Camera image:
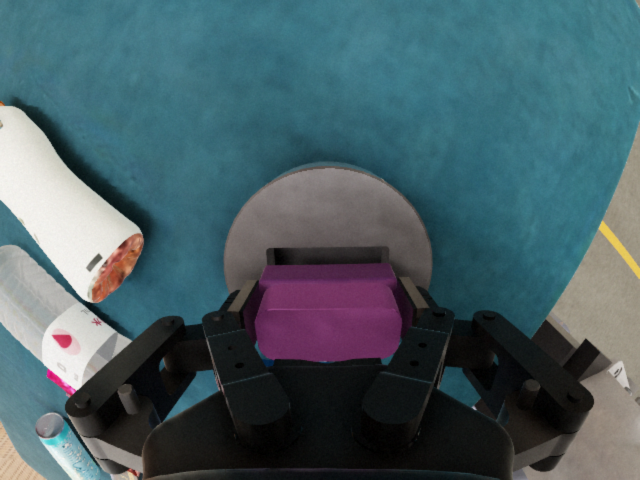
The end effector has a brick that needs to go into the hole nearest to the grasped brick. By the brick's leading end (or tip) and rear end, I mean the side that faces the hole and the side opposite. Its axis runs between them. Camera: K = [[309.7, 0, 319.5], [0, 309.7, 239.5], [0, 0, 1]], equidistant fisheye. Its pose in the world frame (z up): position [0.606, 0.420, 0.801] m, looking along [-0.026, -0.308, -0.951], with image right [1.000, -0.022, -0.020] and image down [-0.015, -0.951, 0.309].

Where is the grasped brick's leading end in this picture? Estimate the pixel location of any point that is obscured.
[328, 291]

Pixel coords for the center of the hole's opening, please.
[328, 275]

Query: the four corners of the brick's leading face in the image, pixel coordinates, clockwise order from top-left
[264, 264], [391, 262], [386, 314], [270, 316]

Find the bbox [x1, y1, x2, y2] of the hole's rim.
[265, 246, 389, 302]

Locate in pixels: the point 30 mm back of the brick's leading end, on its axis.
[328, 325]

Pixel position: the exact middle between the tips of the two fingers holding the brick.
[328, 298]

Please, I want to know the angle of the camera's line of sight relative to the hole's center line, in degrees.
24.6°

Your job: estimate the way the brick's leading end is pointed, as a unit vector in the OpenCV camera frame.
[0.02, -0.36, 0.93]

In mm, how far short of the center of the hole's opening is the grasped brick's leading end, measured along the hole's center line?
7 mm

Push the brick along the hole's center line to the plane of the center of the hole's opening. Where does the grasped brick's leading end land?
[328, 285]

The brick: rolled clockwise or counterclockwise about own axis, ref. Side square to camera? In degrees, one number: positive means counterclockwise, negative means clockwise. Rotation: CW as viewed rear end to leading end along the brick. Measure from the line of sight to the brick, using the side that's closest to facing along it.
0.3

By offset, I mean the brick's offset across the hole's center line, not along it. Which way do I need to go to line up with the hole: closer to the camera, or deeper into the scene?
Closer to the camera.

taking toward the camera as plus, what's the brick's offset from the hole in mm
-6 mm

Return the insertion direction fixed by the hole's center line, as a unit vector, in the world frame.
[0.00, 0.00, -1.00]

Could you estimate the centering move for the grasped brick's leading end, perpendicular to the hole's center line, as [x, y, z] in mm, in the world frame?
[0.1, 5.9, 0.0]

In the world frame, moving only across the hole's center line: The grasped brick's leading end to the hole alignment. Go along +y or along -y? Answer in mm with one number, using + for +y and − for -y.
6

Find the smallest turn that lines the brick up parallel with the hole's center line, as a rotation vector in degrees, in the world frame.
[-3, 0, 0]

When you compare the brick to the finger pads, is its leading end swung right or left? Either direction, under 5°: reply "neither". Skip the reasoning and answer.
neither

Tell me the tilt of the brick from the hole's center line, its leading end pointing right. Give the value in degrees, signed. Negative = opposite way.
-0.1

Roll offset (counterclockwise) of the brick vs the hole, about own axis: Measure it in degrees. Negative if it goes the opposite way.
0.2

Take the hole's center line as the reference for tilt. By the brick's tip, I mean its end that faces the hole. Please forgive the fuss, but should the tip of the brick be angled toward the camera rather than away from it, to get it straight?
No

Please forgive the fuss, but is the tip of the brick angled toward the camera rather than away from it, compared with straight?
Yes
